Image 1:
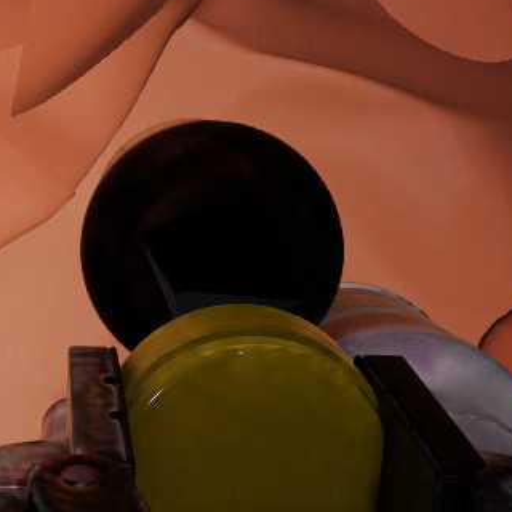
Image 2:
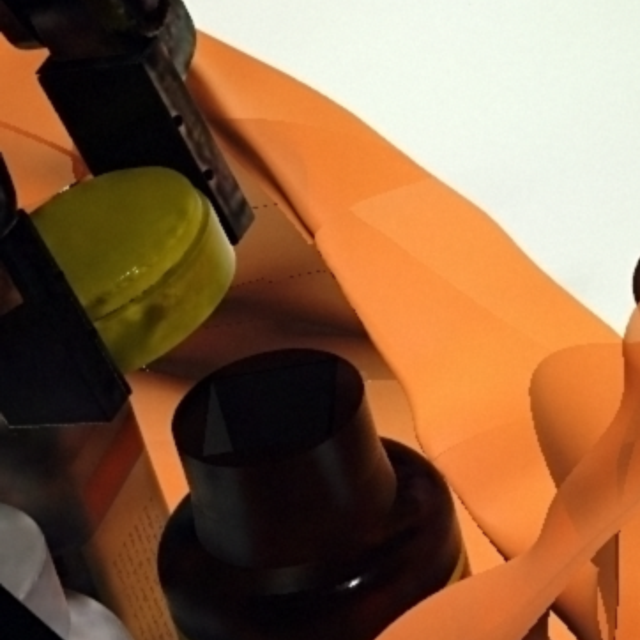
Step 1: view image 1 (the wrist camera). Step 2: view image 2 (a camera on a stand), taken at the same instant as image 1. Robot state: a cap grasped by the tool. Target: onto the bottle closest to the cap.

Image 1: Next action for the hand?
Swing the cap's tail end 5 degrees to the left and 12 degrees toward the top of the picture, pivoting on its leading end. Move the cap 21 mm toward the top of the picture. Then push it straight on.
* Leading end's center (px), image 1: (234, 427)
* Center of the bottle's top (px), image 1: (221, 270)
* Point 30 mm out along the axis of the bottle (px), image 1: (239, 300)
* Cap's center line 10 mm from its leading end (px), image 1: (246, 461)
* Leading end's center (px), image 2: (122, 309)
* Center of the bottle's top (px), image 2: (267, 406)
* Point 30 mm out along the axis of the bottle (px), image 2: (222, 252)
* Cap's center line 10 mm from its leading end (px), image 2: (93, 260)
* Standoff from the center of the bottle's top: 18 mm
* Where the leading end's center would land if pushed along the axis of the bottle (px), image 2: (150, 397)
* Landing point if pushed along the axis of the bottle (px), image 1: (224, 397)
